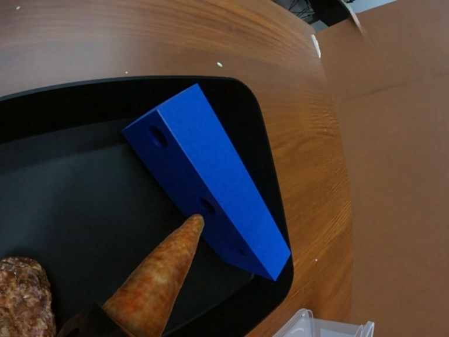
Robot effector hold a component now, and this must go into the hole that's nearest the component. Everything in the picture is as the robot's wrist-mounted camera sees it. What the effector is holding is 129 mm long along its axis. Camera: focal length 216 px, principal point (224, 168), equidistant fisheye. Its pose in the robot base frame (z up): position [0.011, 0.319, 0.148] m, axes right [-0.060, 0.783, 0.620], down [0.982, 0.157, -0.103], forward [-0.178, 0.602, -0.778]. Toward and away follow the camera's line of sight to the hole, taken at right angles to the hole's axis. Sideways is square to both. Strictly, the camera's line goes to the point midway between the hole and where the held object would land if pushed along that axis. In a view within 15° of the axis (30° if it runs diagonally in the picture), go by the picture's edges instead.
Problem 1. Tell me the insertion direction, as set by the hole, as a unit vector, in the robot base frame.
[-0.75, 0.66, 0.00]

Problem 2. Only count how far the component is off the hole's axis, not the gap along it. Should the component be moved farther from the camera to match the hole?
No

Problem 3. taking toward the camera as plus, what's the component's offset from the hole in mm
-6.9 mm

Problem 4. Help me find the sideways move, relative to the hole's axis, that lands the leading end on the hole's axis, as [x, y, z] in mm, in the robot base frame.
[-2.8, -3.2, 5.6]

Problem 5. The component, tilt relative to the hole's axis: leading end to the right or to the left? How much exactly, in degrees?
left, 6°

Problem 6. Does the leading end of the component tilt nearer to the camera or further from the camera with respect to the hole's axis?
further

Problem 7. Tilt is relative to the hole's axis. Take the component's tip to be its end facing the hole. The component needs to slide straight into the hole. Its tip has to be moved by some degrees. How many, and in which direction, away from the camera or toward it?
27 degrees, toward the camera.

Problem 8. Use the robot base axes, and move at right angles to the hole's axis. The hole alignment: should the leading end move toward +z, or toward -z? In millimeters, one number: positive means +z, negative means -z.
5.6

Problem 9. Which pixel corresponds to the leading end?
(199, 216)

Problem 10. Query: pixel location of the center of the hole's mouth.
(205, 205)

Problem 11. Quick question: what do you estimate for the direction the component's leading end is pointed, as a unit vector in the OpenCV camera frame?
[0.29, -0.43, 0.86]

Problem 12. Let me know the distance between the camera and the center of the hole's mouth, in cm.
11.7 cm

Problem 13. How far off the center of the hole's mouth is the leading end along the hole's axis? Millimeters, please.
4.3 mm

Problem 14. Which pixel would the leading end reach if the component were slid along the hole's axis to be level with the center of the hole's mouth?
(204, 210)

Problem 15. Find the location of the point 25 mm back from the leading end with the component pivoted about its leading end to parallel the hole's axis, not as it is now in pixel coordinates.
(170, 250)

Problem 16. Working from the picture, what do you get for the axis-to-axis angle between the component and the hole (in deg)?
27°
